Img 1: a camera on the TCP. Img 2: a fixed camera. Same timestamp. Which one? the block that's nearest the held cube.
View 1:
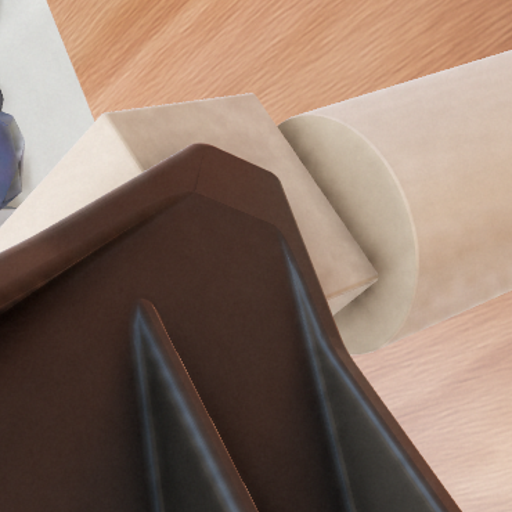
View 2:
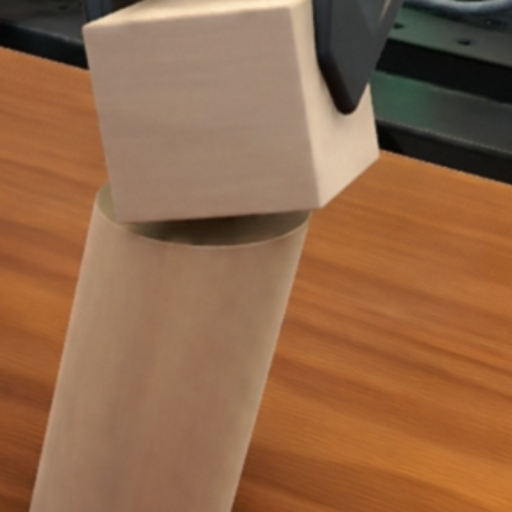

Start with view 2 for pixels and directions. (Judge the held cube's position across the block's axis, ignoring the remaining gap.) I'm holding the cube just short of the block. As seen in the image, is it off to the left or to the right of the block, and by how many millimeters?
To the right, 6.9 mm

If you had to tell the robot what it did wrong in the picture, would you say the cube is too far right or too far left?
I'd say it's too far right.

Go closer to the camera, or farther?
Farther.

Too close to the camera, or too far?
Too close.

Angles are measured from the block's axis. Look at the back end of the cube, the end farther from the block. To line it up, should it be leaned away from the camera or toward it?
Toward it

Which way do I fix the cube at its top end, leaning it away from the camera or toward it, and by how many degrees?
Toward the camera, 10°

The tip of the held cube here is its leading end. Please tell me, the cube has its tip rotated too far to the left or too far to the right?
Too far to the right.

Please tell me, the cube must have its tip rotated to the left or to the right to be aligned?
To the left.

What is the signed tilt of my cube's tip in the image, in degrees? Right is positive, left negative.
12°
